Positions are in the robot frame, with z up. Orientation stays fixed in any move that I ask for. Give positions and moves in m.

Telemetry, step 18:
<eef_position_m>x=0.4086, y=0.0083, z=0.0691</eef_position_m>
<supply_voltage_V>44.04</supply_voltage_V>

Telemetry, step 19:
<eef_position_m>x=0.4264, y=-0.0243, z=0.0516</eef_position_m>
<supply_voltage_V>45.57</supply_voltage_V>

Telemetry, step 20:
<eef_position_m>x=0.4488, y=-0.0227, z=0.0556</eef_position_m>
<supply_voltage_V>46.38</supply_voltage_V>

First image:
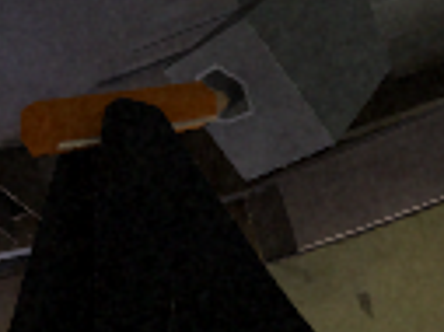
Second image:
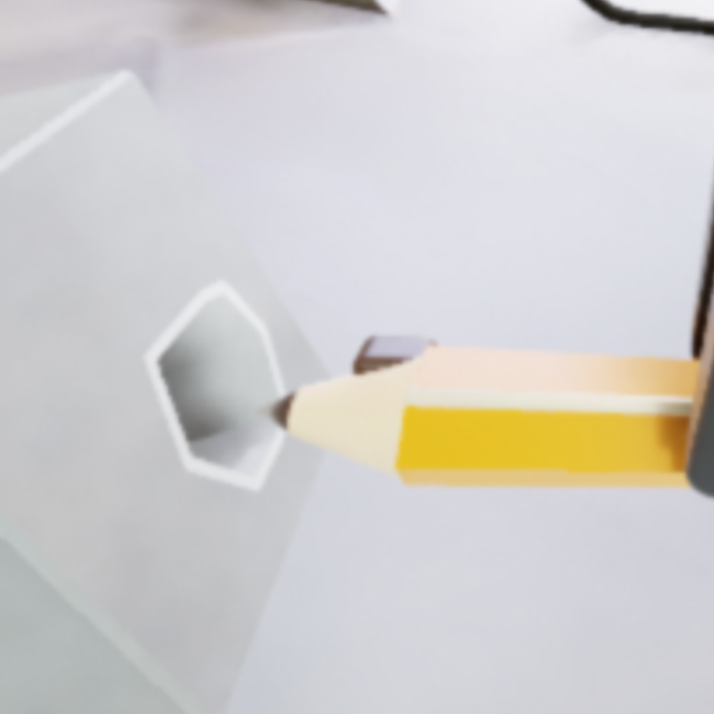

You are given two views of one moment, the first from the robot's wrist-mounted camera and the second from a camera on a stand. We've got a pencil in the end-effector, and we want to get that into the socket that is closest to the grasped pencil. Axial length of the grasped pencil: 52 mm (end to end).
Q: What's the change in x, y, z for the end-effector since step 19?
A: x=0.0224, y=0.0016, z=0.0040
